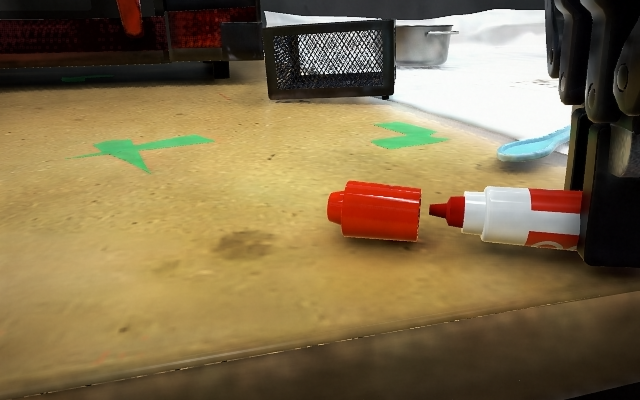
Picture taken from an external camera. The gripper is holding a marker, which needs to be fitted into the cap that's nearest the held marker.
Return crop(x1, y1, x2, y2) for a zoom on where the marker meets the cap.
crop(370, 120, 550, 300)
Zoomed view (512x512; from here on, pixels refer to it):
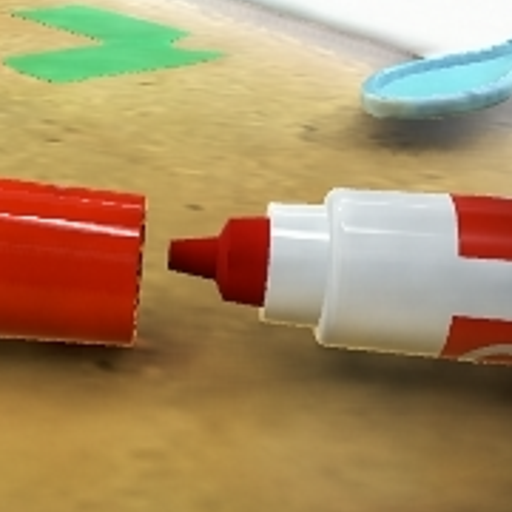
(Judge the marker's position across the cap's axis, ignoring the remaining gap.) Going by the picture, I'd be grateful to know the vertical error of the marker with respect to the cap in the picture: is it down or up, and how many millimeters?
Up, 2.0 mm
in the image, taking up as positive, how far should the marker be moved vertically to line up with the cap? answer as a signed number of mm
-2.0 mm
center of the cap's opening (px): (140, 270)
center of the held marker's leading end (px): (168, 254)
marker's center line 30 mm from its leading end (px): (468, 277)
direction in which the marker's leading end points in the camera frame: [-0.97, -0.07, 0.23]
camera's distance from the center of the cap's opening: 14.4 cm
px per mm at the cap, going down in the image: 9.2
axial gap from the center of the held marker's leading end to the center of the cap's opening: 2.8 mm
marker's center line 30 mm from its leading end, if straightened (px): (468, 281)
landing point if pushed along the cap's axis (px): (141, 252)
